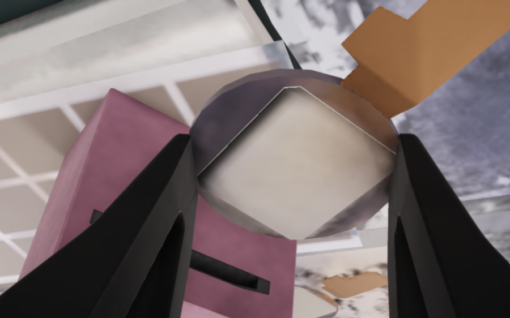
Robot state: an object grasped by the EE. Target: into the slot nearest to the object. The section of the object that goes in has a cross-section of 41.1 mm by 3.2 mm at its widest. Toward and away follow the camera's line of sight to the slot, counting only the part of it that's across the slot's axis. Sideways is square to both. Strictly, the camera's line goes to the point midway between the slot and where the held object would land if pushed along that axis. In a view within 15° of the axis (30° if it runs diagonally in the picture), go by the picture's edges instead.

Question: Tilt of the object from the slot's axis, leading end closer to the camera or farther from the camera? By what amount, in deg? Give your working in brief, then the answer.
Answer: Leading end at x=234, y=219
50 mm back along its center line: x=398, y=65
If it were straight, that would be at x=401, y=83
The difference has a component of 10.8 px farther from the camera
At about 2.95 px/mm, that's 10.8 / 2.95 = 3.7 mm
Its back end leans asin(3.7 / 50) = 4° that way, so its leading end points closer to the camera
=> closer, 4°
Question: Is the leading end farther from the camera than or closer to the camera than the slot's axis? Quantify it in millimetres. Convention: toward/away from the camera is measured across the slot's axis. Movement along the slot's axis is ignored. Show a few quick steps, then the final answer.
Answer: Leading end at x=234, y=219, slot at x=186, y=256
Gap along the axis ≈ 24.3 mm
Pushed straight in, it lands at x=181, y=261
Its miss has a component of 7.2 px closer to the camera
Scale that way ≈ 3.34 px/mm
Offset = 7.2 / 3.34 = 2.2 mm
=> closer, 2.2 mm
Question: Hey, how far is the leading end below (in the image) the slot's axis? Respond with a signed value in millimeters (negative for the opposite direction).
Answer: 0.3
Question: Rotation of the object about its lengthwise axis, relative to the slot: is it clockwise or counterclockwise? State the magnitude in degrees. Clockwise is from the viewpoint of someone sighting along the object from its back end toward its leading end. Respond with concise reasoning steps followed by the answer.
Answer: Across its leading end, its midline runs from x=205, y=203 to x=261, y=234
Matched to the slot, that would run from x=204, y=206 to x=261, y=231
So it's rolled about 5° clockwise
=> clockwise, 5°
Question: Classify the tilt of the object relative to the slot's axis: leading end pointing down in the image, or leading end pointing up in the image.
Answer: down
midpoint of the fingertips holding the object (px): x=292, y=154
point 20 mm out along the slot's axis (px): x=228, y=222
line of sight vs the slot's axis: 37°
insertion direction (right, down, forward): [-0.55, 0.47, 0.69]
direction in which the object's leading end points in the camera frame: [-0.56, 0.54, 0.63]
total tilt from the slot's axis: 5°
